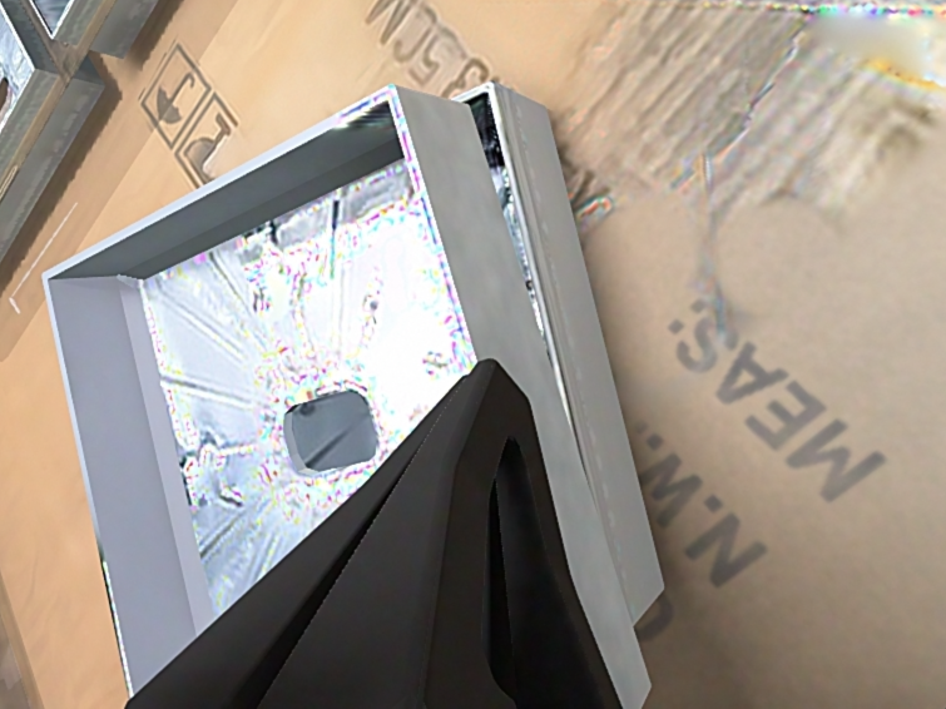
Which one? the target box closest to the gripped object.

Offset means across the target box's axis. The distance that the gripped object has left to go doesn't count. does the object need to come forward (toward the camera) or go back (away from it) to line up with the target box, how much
back, 1.7 mm
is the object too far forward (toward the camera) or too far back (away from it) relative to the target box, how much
too far forward, 1.7 mm
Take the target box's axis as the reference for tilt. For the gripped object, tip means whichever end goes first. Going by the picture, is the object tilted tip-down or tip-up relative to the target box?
tip-up
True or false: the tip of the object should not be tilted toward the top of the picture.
True
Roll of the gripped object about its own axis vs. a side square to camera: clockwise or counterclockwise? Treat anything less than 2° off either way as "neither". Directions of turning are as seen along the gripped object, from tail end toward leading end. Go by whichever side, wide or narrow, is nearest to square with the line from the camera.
Clockwise
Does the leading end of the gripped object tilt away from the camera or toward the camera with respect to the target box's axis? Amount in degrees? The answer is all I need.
0°
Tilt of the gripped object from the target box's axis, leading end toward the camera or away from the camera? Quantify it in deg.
0°
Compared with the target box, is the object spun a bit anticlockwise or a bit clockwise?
anticlockwise
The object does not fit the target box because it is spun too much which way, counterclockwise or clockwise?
counterclockwise
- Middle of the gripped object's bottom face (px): (336,430)
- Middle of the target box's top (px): (343,383)
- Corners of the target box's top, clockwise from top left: (168,224), (495,77), (626,641), (219,634)
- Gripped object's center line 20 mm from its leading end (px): (283,450)
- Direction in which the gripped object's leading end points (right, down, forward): [0.53, -0.01, 0.85]
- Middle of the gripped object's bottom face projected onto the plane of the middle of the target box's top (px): (355,425)
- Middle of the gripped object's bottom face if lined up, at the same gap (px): (324,387)
